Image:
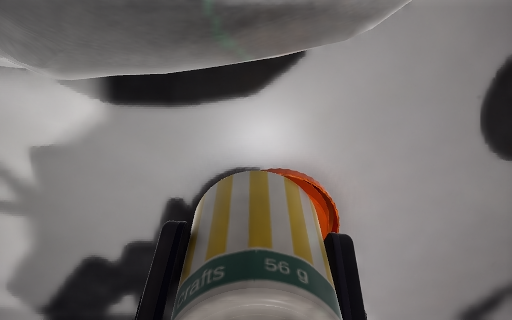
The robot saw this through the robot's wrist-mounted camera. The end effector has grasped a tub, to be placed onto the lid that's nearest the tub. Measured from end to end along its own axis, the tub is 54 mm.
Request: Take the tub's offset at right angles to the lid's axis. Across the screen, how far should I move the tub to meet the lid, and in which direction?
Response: 7.8 mm to the right

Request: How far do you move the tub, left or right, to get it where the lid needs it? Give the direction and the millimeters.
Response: 7.8 mm right

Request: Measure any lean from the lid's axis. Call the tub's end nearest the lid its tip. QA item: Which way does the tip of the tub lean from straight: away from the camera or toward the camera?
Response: The tip leans 7° away from the camera.

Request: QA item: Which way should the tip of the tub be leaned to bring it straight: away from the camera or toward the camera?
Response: The tip should be leaned 7° toward the camera.

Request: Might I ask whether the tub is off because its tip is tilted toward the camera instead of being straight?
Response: No

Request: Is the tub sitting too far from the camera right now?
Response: No

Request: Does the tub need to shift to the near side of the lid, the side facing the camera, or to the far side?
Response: far
